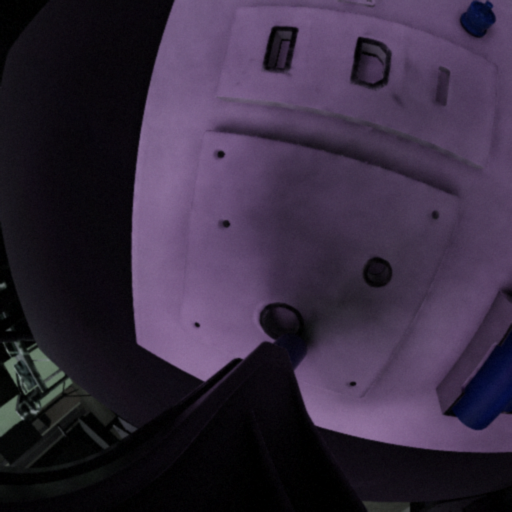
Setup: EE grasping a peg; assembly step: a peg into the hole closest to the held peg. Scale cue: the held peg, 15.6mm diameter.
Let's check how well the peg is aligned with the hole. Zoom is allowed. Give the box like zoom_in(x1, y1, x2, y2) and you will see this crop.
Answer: zoom_in(240, 270, 370, 400)
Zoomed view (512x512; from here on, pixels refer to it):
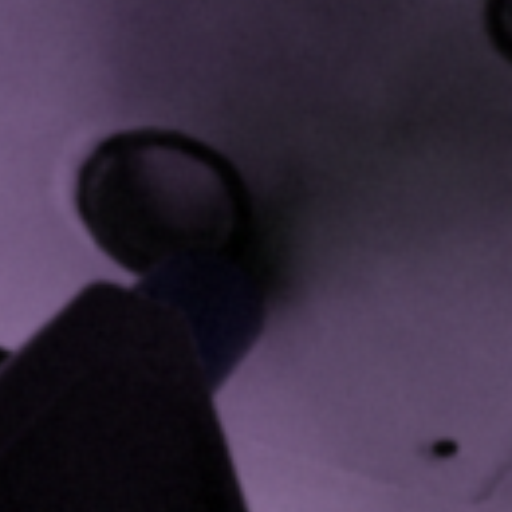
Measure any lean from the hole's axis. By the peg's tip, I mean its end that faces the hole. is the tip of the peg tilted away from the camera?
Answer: yes
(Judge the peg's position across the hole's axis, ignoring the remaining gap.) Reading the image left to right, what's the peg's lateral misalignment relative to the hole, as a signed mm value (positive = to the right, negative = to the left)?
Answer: +9 mm
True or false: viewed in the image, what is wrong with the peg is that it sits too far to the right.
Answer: True
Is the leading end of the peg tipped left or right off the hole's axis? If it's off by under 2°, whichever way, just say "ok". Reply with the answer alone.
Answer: Right
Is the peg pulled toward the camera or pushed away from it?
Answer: pushed
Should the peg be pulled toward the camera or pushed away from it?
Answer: pulled
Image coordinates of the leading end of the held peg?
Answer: (206, 305)
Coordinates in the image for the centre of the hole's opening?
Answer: (164, 209)
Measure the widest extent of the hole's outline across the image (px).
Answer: 141 px
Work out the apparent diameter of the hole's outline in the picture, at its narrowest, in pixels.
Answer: 114 px
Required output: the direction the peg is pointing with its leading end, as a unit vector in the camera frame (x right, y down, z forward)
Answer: [0.50, -0.09, 0.86]
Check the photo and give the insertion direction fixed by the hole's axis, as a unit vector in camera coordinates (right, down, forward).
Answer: [0.34, -0.30, 0.89]
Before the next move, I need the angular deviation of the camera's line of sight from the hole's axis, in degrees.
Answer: 36°
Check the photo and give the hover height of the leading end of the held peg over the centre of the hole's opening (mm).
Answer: 3 mm
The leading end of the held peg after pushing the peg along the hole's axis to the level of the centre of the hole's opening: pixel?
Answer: (211, 292)
